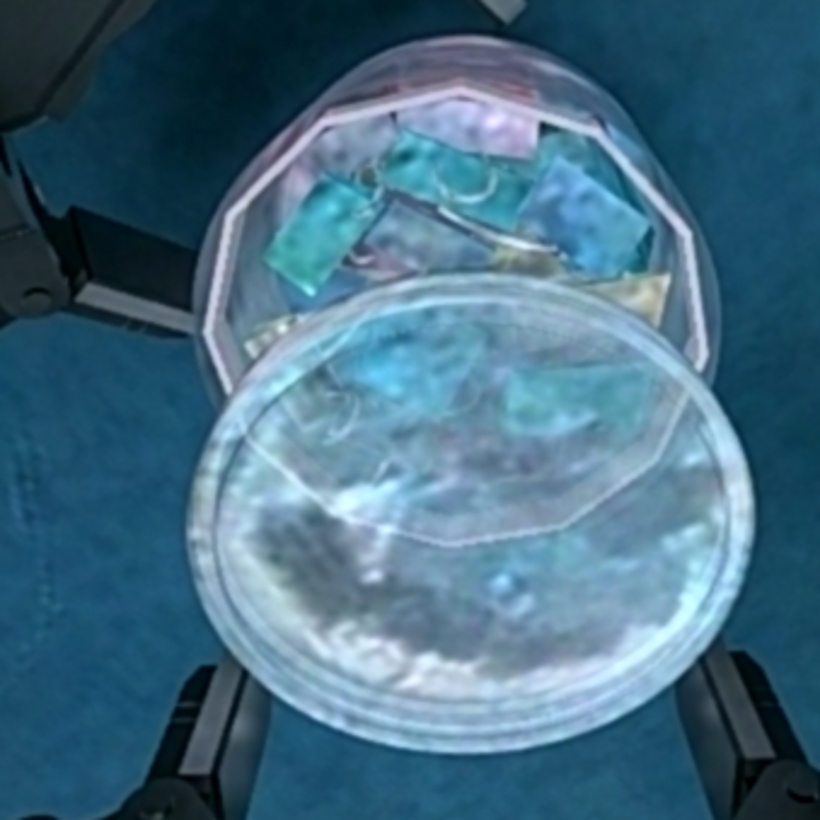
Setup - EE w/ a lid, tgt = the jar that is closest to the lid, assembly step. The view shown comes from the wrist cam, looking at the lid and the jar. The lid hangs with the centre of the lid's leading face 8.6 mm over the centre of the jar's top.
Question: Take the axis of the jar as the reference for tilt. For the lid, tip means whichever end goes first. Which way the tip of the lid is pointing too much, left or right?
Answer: It points too much to the left.

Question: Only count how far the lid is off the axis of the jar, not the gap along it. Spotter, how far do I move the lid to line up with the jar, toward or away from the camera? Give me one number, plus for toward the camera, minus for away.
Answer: +31.6 mm

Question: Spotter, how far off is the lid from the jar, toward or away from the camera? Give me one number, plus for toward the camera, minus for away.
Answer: -31.6 mm

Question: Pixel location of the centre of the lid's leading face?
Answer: (470, 513)

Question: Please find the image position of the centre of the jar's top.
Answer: (455, 343)

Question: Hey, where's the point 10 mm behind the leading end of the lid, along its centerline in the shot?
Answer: (472, 547)

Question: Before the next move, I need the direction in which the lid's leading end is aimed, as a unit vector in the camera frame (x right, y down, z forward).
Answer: [-0.02, -0.42, 0.91]

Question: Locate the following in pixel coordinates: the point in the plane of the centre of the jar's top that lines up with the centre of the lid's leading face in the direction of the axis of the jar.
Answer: (472, 487)

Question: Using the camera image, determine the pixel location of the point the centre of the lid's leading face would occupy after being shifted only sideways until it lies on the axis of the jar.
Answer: (452, 364)

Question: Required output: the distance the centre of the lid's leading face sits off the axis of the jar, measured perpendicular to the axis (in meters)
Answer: 0.0321 m
